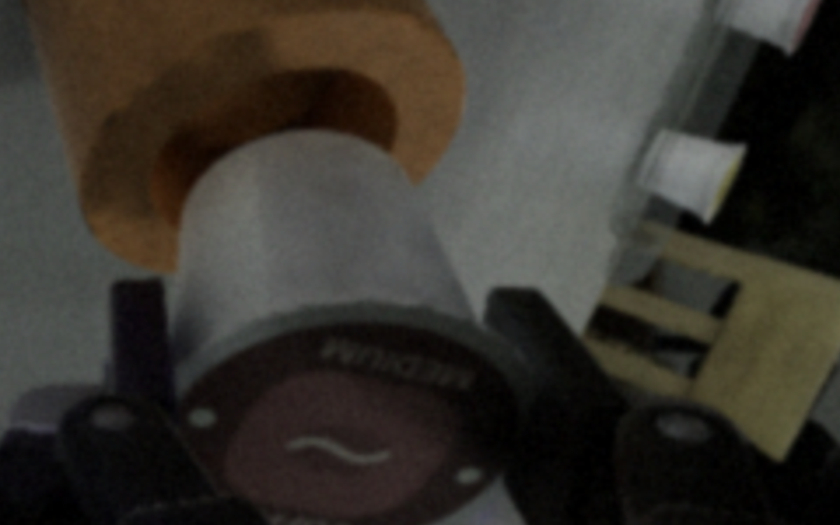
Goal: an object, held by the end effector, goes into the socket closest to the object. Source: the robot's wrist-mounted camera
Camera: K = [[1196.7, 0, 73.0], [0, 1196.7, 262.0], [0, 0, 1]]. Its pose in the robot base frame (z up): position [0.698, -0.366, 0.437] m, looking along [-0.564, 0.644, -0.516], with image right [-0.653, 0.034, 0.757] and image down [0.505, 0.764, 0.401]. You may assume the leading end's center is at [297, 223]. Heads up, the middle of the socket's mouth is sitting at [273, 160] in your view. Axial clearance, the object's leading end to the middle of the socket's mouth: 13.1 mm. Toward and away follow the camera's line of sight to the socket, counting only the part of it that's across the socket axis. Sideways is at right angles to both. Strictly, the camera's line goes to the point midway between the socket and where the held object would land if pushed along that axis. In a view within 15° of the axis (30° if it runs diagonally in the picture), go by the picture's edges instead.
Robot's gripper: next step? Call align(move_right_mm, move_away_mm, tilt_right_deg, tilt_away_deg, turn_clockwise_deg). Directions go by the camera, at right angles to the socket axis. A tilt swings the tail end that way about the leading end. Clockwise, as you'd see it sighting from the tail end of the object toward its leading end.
align(0.3, 0.4, 8, 17, 0)
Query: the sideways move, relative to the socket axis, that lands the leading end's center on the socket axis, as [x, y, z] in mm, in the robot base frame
[-0.4, 0.2, 0.2]
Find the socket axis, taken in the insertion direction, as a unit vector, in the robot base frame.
[-0.58, -0.25, -0.77]
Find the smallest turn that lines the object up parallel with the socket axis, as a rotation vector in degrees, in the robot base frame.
[-8, -13, 10]
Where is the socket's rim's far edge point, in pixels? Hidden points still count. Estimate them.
[299, 224]
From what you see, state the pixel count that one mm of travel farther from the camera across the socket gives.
3.6
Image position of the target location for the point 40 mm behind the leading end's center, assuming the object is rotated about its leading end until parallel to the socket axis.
[392, 453]
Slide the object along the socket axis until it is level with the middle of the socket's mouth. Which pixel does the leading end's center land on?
[271, 160]
